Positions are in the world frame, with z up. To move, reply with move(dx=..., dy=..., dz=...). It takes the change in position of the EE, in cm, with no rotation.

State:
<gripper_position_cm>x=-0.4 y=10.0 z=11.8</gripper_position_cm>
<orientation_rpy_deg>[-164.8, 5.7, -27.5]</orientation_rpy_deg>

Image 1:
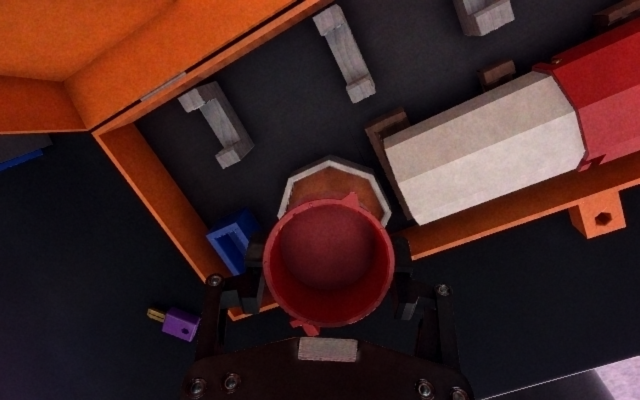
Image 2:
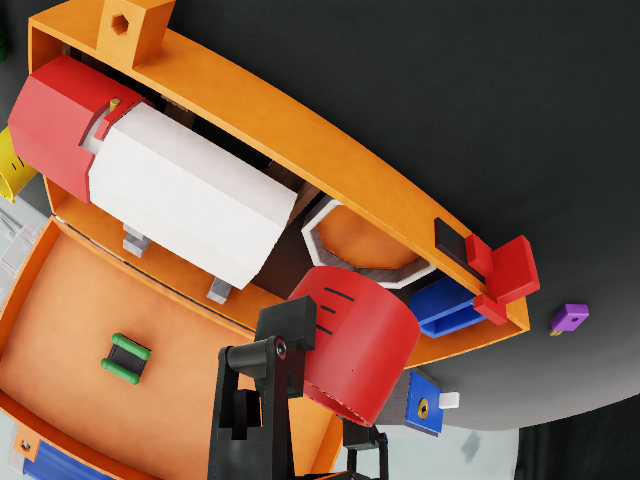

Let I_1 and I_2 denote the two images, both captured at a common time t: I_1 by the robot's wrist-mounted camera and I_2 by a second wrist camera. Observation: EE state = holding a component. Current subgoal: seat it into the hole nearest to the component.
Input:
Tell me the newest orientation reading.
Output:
[-164.8, 5.7, -27.5]
